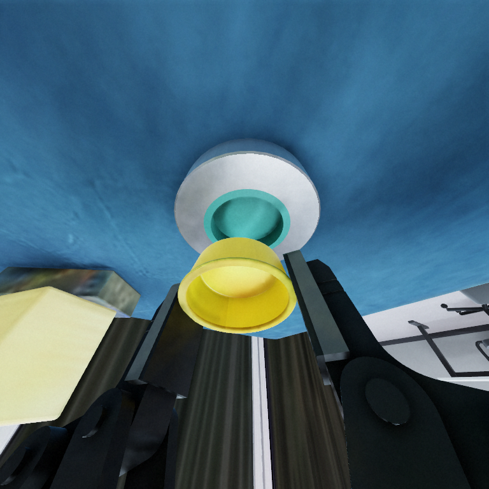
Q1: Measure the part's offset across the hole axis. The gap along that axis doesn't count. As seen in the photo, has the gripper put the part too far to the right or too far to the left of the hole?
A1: It has put it too far to the left.
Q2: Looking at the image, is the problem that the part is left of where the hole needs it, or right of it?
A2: It's left of it.
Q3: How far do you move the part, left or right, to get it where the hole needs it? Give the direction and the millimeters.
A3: 4.1 mm right
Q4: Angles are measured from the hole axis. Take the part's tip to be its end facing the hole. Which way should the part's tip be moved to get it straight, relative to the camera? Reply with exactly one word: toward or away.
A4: toward
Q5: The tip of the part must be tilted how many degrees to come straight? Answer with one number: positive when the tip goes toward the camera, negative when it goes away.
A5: +13°
